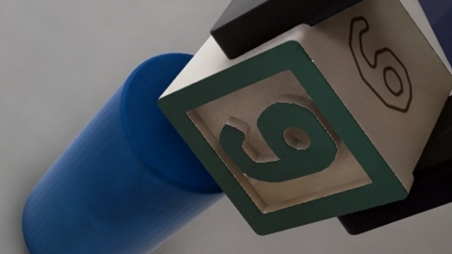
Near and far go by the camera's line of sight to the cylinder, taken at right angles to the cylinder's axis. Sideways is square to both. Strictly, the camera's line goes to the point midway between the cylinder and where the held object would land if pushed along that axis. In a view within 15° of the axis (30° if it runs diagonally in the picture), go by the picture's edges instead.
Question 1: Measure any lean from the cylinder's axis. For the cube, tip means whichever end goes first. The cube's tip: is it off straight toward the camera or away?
Toward, by 9°.
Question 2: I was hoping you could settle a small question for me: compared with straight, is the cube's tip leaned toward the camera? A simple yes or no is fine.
Yes
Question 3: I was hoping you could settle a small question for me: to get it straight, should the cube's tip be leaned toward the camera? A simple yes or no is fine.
No
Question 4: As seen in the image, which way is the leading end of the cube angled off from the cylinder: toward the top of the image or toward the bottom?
top
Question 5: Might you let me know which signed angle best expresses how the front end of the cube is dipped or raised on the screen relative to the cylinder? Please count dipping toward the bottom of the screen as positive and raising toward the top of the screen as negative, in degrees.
-15°
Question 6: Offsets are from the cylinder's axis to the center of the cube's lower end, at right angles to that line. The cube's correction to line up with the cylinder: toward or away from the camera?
Toward
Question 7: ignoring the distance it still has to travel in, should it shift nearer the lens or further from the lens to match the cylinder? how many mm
nearer the lens, 2 mm
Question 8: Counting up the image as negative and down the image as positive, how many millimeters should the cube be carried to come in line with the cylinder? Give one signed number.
-6 mm
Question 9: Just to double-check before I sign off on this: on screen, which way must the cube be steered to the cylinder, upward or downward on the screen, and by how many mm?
Upward, 6 mm
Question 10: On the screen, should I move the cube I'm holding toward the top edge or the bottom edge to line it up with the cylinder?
top
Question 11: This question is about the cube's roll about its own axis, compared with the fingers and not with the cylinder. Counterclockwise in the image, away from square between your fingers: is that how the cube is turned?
Yes
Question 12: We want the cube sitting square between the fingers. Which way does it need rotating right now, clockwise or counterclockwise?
It needs rotating clockwise, by 2°.
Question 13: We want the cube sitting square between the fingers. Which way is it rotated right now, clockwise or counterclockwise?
Right now it's rotated counterclockwise, by 2°.
